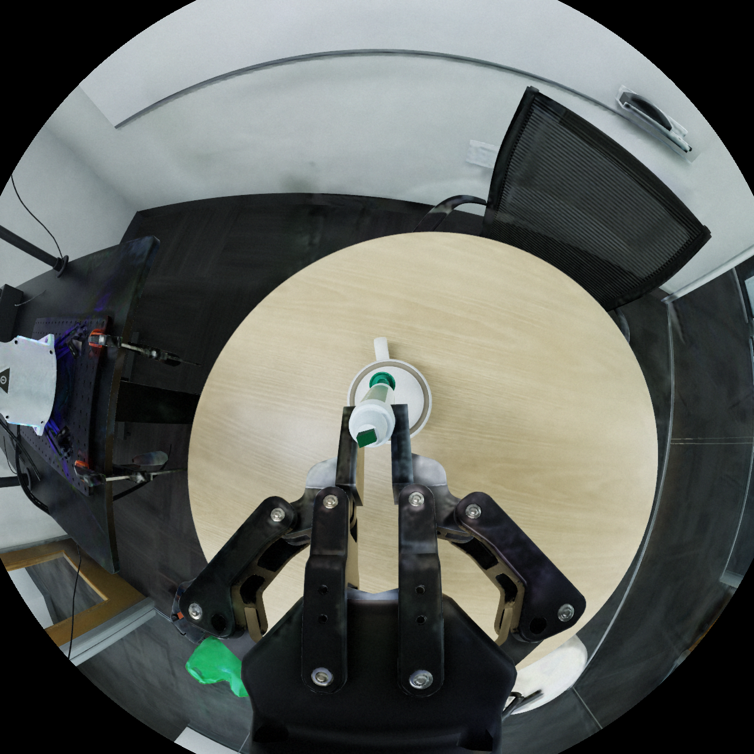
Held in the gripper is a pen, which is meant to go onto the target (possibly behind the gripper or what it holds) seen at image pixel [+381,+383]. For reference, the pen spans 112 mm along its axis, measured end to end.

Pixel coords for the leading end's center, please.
[381, 396]
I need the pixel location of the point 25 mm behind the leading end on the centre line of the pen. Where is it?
[379, 401]
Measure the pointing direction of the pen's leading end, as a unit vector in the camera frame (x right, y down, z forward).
[0.05, -0.05, 1.00]
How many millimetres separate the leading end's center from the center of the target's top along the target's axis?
Hard to tell when looking along the axis: about 0 to 12 mm. A side view would settle it.
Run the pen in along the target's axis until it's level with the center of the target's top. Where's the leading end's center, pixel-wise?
[381, 396]
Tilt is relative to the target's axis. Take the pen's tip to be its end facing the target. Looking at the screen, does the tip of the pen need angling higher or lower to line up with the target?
Lower
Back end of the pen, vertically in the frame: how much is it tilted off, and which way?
12°, down
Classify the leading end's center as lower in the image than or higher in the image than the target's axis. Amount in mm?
9.3 mm lower
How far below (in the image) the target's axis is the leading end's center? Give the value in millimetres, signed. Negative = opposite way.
9.3
